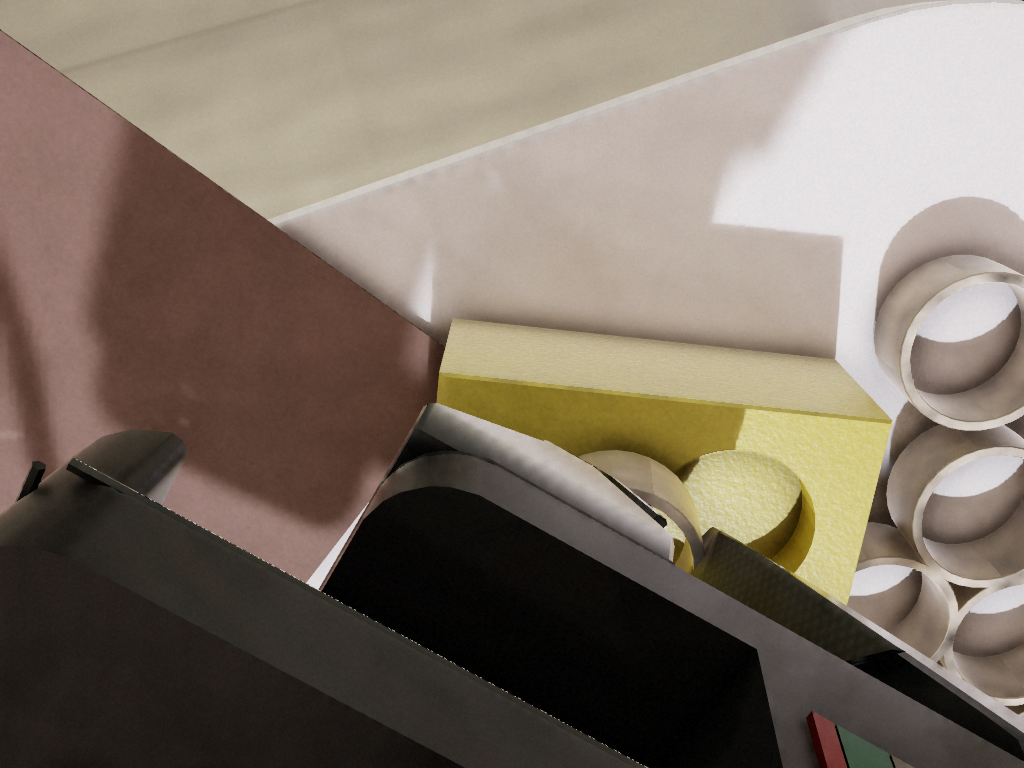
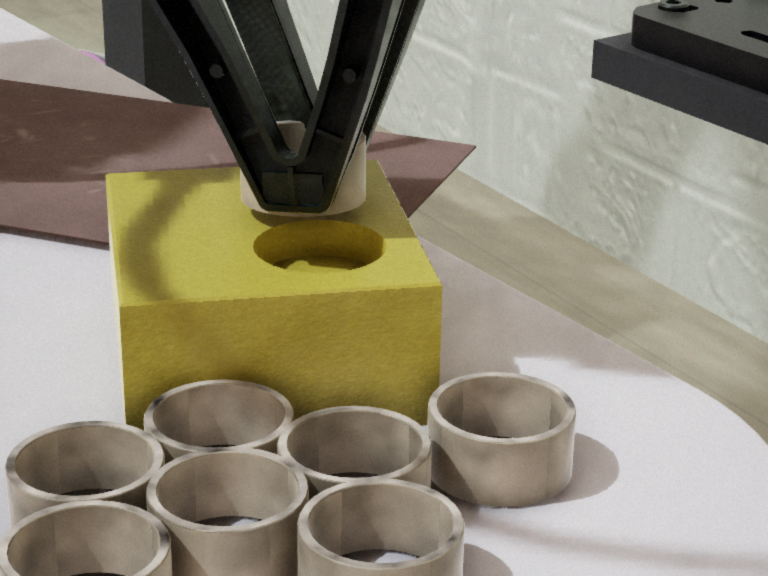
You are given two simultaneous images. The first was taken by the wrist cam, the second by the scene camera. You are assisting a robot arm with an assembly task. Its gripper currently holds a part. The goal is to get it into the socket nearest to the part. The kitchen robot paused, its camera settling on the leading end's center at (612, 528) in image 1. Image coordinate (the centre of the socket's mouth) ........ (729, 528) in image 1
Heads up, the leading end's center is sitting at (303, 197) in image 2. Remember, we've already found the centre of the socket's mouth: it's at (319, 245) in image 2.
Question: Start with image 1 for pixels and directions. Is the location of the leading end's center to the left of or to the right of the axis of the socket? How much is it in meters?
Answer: left, 0.0170 m

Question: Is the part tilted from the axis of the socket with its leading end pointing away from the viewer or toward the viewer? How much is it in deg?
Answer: away, 2 degrees

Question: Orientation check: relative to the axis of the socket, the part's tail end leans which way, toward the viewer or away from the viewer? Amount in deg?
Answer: toward, 2 degrees

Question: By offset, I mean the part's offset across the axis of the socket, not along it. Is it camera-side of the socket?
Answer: Yes.

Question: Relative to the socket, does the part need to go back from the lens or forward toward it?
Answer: Back from the lens, 6.7 mm.

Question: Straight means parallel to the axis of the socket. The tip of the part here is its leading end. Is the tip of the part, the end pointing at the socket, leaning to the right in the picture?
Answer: Yes

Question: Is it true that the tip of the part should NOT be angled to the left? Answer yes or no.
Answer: no
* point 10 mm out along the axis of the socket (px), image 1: (742, 560)
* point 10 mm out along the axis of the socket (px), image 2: (319, 197)
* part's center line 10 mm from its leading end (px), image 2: (303, 150)
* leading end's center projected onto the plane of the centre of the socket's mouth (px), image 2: (303, 210)
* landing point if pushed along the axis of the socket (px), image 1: (611, 520)
